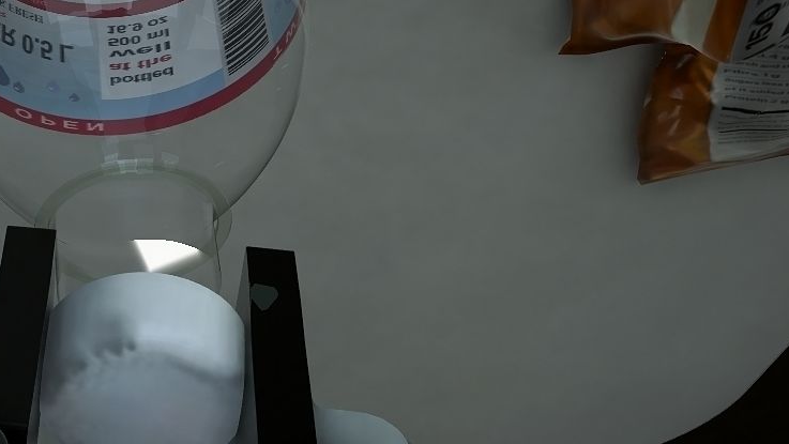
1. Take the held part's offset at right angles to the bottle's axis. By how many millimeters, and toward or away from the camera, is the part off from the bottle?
7.3 mm away from the camera.
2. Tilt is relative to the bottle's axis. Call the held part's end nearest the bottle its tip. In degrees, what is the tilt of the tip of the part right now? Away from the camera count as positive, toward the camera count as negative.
+11.6°
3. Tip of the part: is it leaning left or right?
Right.
